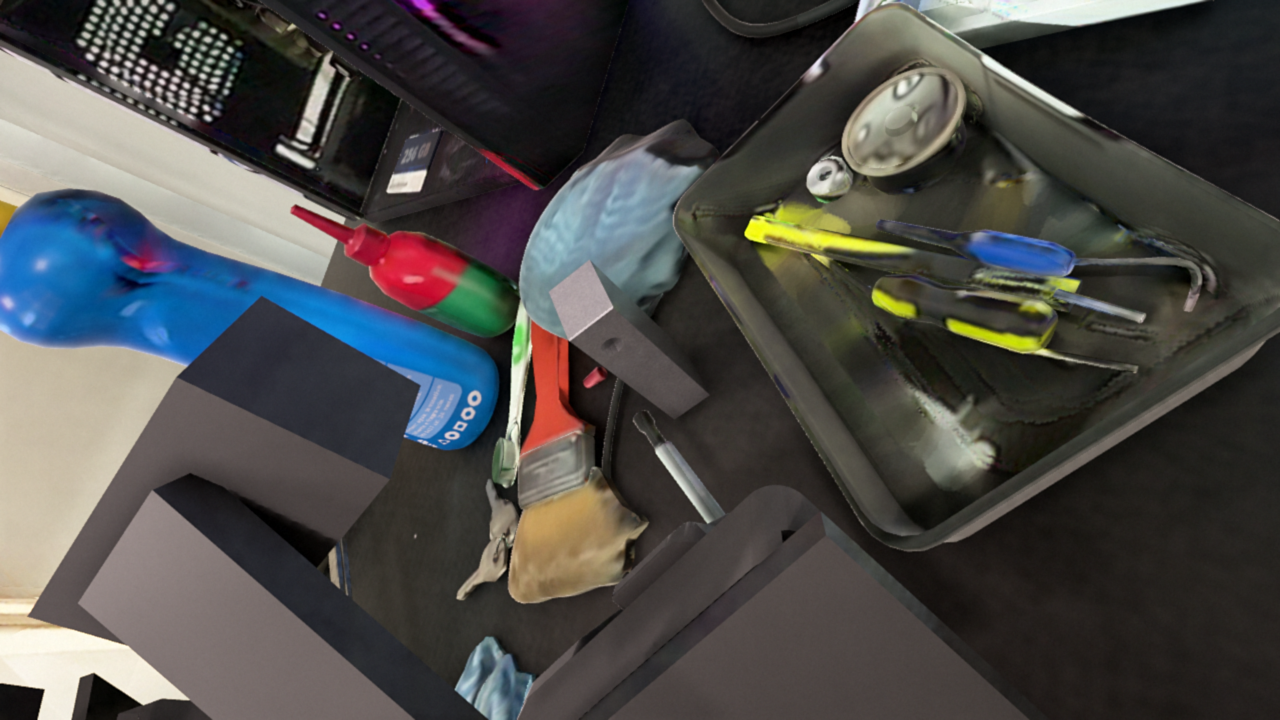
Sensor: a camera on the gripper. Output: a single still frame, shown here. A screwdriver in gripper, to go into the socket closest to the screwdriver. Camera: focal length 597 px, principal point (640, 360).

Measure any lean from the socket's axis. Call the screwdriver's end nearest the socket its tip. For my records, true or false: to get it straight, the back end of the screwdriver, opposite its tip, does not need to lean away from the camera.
True
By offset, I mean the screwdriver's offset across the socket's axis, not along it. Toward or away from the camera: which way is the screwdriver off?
Away from the camera
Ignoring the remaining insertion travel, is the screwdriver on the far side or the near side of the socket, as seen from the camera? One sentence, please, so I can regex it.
It is on the far side.
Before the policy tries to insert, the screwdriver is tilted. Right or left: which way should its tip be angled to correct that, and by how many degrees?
Right, 11 degrees
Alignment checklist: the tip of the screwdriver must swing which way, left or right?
right
